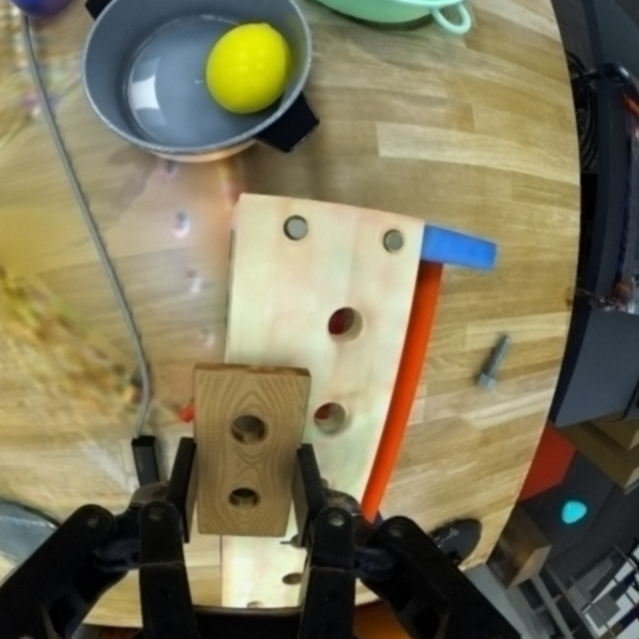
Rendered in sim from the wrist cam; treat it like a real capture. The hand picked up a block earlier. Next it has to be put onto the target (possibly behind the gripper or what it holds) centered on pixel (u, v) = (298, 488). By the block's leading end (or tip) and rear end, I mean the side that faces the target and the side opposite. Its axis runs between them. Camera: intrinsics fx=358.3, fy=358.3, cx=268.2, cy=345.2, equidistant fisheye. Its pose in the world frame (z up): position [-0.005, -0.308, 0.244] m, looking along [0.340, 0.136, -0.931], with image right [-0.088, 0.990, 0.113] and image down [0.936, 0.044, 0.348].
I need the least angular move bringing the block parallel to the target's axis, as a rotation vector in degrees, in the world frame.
[-4, -1, 0]

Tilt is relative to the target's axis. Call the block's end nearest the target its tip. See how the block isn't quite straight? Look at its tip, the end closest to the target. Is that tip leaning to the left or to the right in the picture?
Right

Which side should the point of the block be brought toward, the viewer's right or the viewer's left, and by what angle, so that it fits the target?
The viewer's left, 4°

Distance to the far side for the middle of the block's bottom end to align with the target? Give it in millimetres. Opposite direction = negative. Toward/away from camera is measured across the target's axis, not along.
27.5

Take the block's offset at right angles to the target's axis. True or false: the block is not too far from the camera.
True

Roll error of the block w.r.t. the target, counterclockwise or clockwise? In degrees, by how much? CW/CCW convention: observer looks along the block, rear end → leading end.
0°

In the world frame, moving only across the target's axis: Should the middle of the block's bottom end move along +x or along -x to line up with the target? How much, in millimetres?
+x, 22.0 mm

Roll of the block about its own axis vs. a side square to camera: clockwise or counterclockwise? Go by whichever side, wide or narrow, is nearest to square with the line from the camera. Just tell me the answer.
Clockwise

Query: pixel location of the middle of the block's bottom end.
(246, 459)

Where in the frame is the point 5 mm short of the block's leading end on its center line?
(246, 466)

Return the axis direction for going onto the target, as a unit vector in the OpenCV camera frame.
[-0.11, -0.35, 0.93]

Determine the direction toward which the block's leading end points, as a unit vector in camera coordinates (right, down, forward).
[-0.04, -0.36, 0.93]

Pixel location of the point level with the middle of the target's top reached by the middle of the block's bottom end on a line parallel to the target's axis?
(245, 452)

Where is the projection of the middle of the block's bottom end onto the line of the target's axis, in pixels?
(300, 495)
